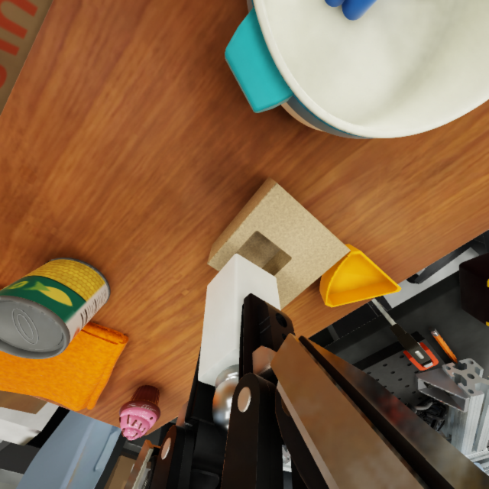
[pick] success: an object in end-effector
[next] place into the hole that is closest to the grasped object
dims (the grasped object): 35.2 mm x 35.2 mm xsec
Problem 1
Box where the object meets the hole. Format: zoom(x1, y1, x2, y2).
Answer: zoom(150, 170, 330, 350)
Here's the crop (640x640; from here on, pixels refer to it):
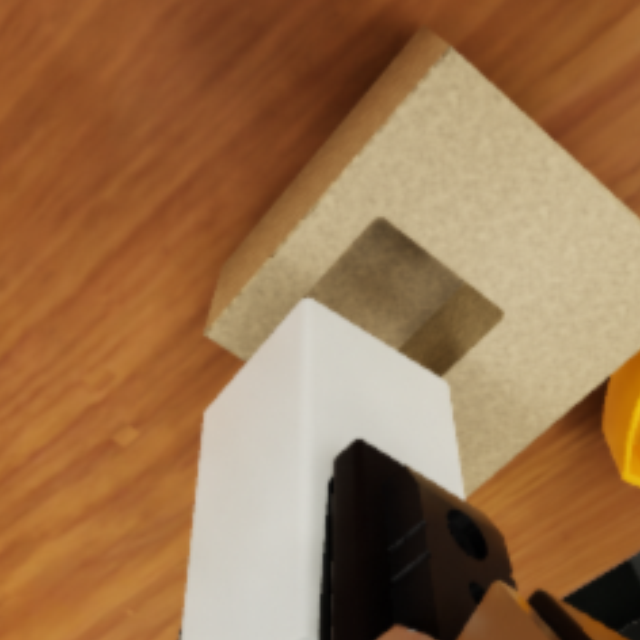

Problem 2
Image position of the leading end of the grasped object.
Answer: [325, 397]

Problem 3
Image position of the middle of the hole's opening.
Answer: [386, 326]

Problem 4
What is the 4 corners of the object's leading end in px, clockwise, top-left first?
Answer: [305, 291], [451, 381], [341, 484], [201, 412]

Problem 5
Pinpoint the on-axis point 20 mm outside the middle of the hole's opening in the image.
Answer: [397, 379]

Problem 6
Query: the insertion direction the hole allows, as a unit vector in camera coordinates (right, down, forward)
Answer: [-0.03, -0.43, 0.90]

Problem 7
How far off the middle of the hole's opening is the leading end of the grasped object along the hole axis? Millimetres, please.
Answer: 18.1 mm

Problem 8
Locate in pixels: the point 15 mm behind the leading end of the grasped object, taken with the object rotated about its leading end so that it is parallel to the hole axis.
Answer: [326, 448]

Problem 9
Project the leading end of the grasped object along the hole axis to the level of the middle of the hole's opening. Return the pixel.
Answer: [324, 347]

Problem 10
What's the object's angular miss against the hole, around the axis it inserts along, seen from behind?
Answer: 2.4 degrees counterclockwise

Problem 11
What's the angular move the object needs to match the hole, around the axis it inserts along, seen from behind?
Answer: 2.4 degrees clockwise

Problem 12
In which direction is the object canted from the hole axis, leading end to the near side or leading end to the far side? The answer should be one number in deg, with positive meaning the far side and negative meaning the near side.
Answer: -4.2

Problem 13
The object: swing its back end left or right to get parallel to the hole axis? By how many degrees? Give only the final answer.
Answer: 0.6° right

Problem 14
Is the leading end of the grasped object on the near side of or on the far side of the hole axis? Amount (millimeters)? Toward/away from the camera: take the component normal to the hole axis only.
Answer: 3.8 mm to the far side

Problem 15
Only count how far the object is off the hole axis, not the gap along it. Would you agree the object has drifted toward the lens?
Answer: No

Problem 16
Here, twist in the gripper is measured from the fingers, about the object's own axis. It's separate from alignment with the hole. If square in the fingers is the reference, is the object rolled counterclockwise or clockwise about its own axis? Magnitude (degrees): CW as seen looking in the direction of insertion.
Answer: 1.0° counterclockwise

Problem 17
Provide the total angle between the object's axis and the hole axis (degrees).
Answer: 4.3
